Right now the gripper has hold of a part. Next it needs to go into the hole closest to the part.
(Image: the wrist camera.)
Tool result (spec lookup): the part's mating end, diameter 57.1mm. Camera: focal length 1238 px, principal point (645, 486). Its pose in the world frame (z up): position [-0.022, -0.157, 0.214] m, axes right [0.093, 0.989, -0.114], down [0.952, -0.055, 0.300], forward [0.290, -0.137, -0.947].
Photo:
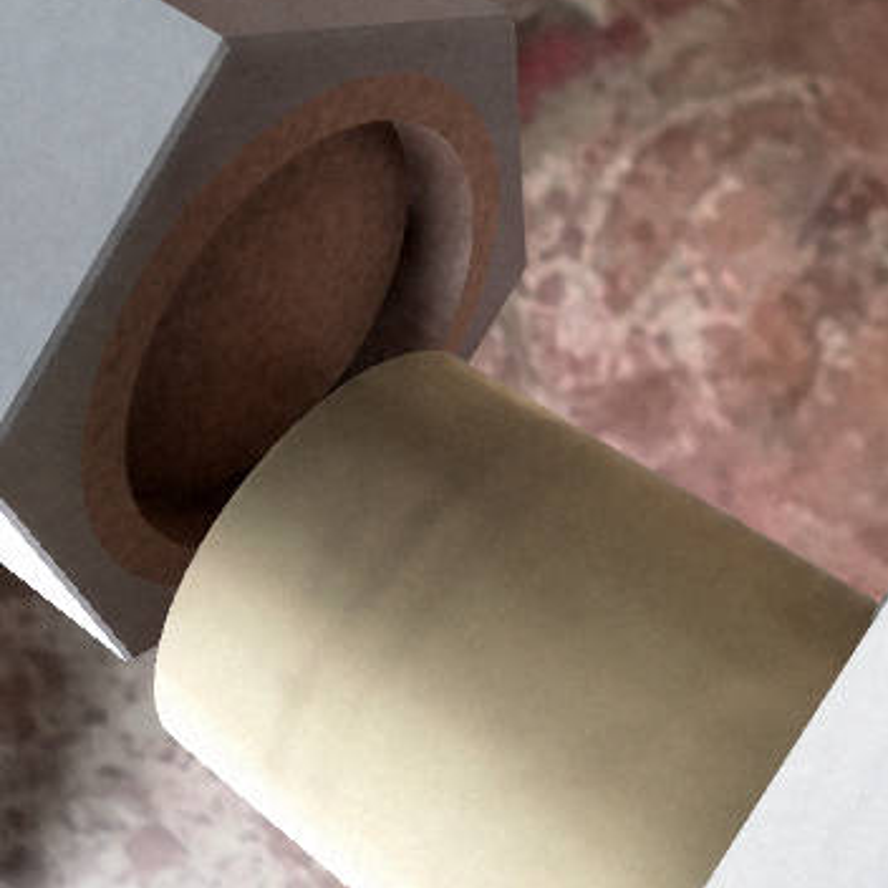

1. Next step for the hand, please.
Shift the part 19.4 mm up in the image and 6.4 mm towards the camera. Then push it straight in.

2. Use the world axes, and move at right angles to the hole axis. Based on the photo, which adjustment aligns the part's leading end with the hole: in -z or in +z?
-z

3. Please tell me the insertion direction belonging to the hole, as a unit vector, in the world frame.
[-0.50, -0.81, -0.30]

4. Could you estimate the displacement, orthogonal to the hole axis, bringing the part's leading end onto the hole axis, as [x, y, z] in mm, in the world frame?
[-16.8, 11.4, -2.7]

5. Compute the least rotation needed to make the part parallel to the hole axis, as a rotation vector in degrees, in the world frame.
[1, -1, 0]
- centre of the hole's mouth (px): (320, 346)
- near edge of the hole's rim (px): (203, 243)
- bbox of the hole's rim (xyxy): [125, 120, 473, 547]
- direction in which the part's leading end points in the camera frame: [-0.82, -0.53, 0.22]
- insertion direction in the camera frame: [-0.81, -0.52, 0.25]
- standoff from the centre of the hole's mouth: 13.5 mm
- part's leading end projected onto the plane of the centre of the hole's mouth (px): (248, 489)
